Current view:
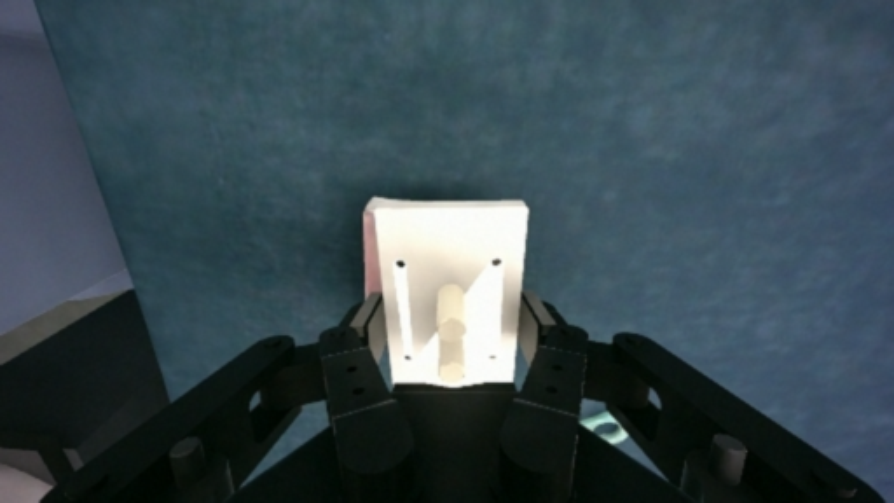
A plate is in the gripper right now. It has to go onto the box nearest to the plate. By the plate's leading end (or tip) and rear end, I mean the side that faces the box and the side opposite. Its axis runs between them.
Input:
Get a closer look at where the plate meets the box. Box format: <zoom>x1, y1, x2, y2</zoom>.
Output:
<zoom>280, 160, 580, 460</zoom>
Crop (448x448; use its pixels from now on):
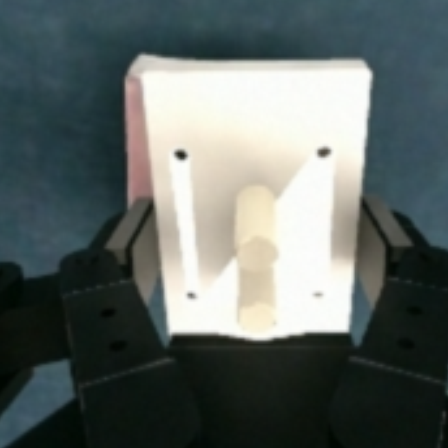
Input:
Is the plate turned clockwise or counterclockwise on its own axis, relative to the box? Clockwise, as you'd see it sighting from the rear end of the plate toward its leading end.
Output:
counterclockwise
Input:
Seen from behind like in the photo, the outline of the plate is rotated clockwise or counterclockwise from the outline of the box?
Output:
counterclockwise
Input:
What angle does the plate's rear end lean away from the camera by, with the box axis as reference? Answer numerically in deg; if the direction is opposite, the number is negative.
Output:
-1
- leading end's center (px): (257, 214)
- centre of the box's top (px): (205, 188)
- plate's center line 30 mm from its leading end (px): (258, 278)
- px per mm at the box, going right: 3.0
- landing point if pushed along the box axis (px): (257, 195)
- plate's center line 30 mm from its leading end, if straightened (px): (257, 279)
